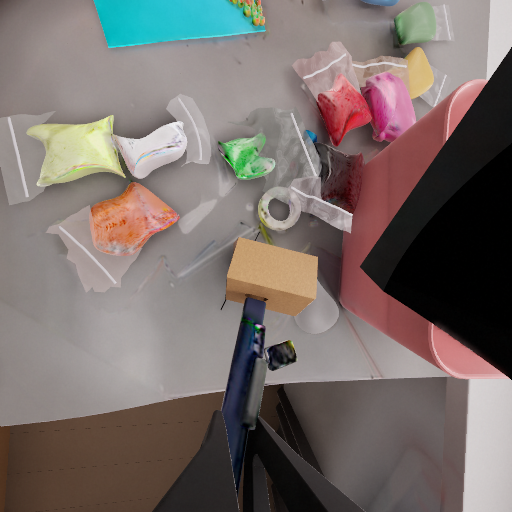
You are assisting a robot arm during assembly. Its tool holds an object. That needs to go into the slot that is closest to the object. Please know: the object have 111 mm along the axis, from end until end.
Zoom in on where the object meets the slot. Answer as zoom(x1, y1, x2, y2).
zoom(170, 280, 310, 420)
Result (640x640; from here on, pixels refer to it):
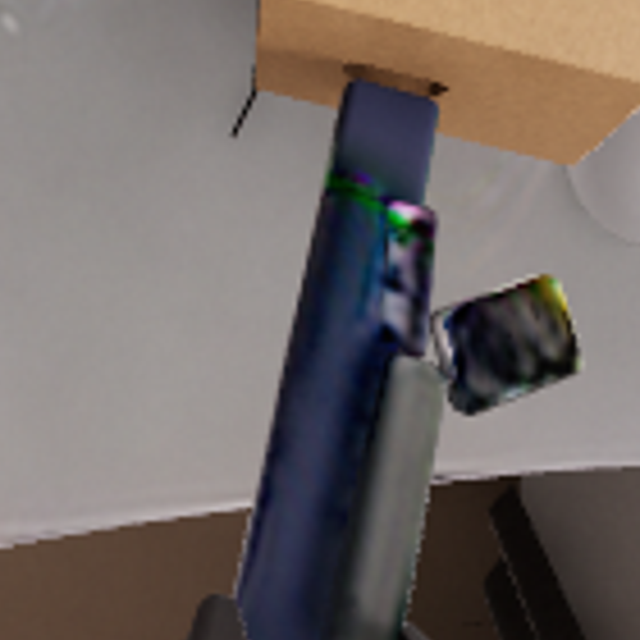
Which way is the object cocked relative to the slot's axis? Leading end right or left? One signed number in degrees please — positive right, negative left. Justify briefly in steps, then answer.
Leading end at (392, 91)
50 mm back along its center line: (309, 494)
If it were straight, that would be at (309, 494)
The difference has a component of 0.4 px right
At about 8.72 px/mm, that's 0.4 / 8.72 = 0.0 mm
Its tail end leans asin(0.0 / 50) = 0° that way
So: 0
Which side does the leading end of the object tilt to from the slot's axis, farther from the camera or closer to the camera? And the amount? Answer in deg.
Farther, 3 degrees
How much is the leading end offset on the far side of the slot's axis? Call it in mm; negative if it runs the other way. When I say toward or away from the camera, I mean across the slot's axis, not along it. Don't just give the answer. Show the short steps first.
Leading end at (392, 91), slot at (395, 80)
Gap along the axis ≈ 3.0 mm
Pushed straight in, it lands at (396, 72)
Its miss has a component of 8.2 px closer to the camera
Scale that way ≈ 2.55 px/mm
Offset = 8.2 / 2.55 = 3.2 mm
So: -3.2
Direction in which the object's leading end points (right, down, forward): [0.19, -0.79, 0.58]
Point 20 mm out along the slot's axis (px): (367, 215)
